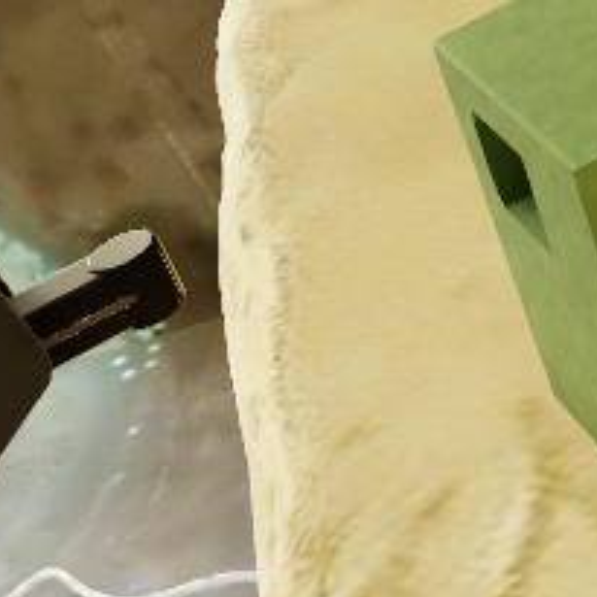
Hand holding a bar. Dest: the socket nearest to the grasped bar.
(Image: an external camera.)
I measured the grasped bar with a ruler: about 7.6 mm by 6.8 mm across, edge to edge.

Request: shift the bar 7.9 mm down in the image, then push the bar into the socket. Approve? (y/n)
No. Twist the bar 6.2° clockwise, as seen from its rear end. Then make that move, and guide it straight in.
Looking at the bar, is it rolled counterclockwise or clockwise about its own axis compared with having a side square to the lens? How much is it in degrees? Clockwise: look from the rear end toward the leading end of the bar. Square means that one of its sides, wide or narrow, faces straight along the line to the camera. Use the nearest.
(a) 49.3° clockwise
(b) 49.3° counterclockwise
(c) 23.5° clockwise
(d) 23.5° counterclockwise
c
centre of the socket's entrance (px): [510, 181]
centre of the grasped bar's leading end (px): [169, 260]
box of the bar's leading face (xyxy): [149, 223, 192, 301]
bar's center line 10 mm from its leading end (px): [73, 311]
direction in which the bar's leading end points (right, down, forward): [0.88, -0.48, 0.07]
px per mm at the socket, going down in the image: 10.7
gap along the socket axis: 32.0 mm
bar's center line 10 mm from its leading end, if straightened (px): [73, 310]
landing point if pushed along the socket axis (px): [475, 103]
